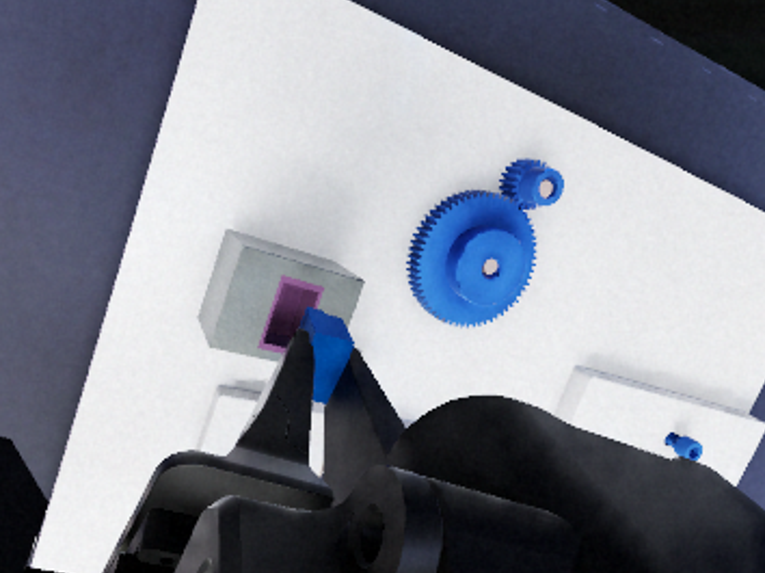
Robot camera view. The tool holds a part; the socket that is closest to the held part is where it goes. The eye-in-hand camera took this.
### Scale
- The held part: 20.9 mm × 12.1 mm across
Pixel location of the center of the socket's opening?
(291, 317)

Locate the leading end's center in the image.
(309, 331)

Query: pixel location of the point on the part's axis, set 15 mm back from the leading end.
(317, 352)

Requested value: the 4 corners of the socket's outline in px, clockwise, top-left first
(283, 282), (319, 292), (299, 351), (262, 342)

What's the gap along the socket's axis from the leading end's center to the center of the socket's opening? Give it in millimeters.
21 mm

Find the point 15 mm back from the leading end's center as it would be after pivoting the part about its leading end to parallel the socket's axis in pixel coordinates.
(324, 348)

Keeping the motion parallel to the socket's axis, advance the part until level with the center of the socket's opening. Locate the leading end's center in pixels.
(292, 312)

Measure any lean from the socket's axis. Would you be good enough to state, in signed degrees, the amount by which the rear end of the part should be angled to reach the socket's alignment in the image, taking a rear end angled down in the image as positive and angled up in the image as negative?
-4°

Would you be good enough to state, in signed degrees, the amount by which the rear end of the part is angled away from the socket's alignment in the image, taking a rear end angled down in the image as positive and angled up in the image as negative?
+4°

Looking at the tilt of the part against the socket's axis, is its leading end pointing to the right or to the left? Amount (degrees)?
right, 9 deg

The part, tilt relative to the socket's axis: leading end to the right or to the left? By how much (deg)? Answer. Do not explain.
right, 9 deg

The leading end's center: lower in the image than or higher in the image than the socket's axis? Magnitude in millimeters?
higher, 2 mm

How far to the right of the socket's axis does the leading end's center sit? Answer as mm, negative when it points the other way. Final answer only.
0
